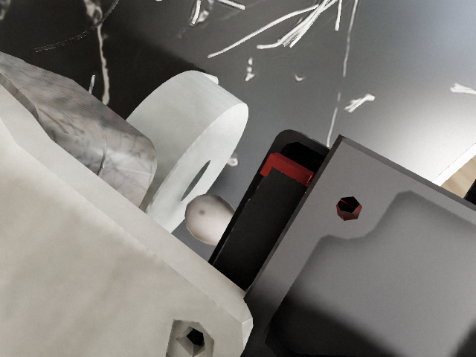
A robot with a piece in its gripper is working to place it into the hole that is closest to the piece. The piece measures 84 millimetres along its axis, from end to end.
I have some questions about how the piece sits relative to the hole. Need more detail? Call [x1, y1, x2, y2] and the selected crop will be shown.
[130, 130, 260, 260]
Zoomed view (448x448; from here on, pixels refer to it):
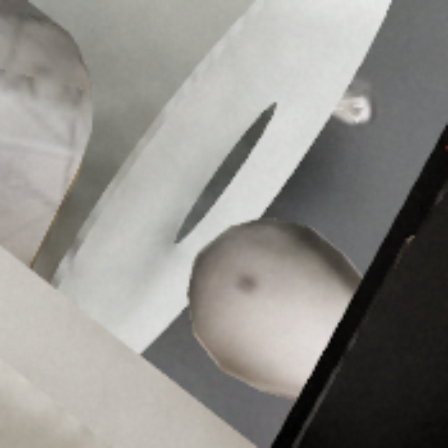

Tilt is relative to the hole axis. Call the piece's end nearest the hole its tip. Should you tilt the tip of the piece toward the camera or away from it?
toward

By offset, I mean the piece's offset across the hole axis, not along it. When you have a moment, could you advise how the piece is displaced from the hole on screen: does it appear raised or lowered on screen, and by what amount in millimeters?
Lowered, 8.7 mm

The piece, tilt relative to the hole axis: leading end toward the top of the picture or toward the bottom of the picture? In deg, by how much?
2.7 deg down

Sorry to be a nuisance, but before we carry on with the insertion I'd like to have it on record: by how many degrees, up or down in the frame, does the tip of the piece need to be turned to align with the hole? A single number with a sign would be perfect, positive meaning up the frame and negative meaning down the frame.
+2.7°

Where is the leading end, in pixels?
(201, 256)

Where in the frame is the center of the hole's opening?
(226, 173)

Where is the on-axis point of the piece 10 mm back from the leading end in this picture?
(274, 306)

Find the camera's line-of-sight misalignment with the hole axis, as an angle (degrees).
77.9

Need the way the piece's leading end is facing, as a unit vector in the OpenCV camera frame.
[-0.80, -0.50, 0.32]

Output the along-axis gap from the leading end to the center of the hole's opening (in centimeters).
0.34

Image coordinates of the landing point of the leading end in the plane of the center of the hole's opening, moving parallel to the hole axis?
(176, 237)

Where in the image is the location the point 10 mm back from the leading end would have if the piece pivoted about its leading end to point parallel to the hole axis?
(275, 312)

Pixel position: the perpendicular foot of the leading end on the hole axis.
(251, 191)

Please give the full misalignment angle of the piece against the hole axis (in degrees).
11.6
